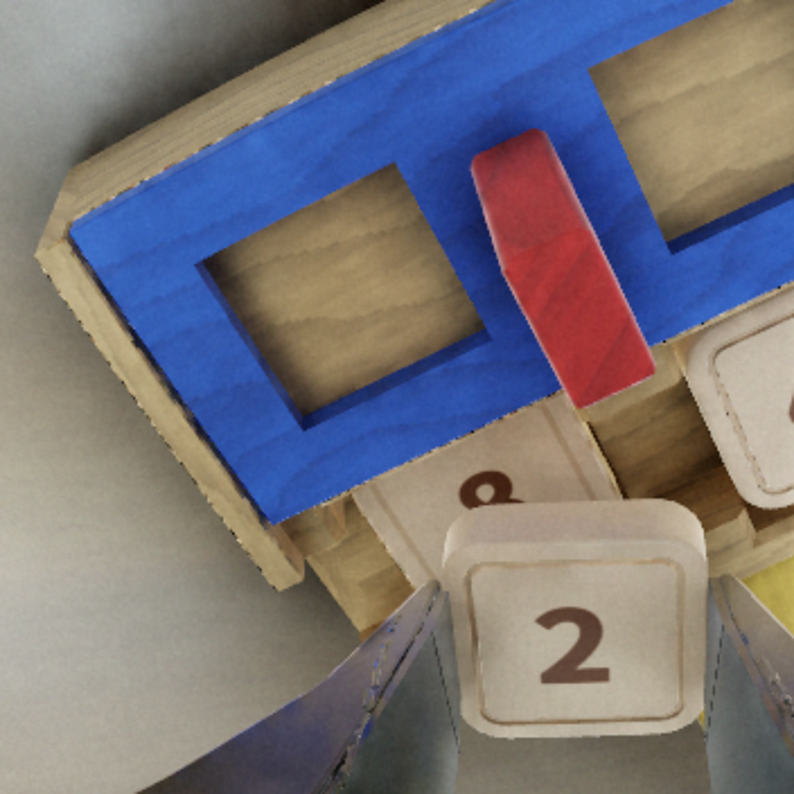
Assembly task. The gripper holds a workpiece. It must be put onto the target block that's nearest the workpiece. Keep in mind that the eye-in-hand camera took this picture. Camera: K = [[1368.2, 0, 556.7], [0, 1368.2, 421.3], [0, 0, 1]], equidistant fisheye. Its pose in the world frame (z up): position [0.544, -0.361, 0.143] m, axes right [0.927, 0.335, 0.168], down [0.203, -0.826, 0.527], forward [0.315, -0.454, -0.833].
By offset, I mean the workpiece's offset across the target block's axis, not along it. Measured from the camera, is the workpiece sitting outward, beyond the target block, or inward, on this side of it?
Outward

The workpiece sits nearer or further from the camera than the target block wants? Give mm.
Further, 4.3 mm.

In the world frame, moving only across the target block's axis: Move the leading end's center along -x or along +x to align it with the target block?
-x

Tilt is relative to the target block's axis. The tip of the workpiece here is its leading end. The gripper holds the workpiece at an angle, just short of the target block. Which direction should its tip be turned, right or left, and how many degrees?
Left, 10 degrees

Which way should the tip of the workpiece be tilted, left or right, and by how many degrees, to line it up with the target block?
Left, 10 degrees

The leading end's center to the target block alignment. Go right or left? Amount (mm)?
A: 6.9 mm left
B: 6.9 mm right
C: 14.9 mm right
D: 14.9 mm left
A

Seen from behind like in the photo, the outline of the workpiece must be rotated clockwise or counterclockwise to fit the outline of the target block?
counterclockwise

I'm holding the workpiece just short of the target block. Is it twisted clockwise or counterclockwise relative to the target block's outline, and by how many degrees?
Clockwise, 21 degrees.

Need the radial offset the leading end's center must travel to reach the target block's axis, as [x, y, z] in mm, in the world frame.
[-8.1, 0.2, 0.0]

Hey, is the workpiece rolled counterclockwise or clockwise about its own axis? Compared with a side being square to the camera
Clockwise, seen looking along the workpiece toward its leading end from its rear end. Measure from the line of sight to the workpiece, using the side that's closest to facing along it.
Counterclockwise

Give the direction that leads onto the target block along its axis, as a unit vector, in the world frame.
[0.00, 0.00, -1.00]

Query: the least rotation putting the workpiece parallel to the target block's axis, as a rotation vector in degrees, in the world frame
[-2, 11, 0]

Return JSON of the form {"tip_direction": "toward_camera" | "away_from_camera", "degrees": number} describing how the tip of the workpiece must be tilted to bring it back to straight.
{"tip_direction": "toward_camera", "degrees": 4}

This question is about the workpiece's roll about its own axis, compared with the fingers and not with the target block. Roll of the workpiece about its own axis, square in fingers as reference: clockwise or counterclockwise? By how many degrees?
Counterclockwise, 1°

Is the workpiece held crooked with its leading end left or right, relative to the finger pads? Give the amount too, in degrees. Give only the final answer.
0°

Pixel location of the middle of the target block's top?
(492, 505)

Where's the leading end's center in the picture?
(578, 602)

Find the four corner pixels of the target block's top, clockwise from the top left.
(330, 470), (551, 364), (642, 537), (440, 630)

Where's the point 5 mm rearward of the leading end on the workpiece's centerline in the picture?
(578, 630)

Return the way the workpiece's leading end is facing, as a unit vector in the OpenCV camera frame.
[0.02, -0.51, 0.86]

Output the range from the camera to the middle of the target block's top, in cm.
16.4 cm

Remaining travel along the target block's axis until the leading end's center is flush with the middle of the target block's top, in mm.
16.1 mm

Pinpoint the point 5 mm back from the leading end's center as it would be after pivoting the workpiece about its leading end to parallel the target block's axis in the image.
(586, 631)

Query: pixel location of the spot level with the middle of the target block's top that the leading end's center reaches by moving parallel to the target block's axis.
(554, 519)

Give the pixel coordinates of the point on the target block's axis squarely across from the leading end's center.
(511, 589)
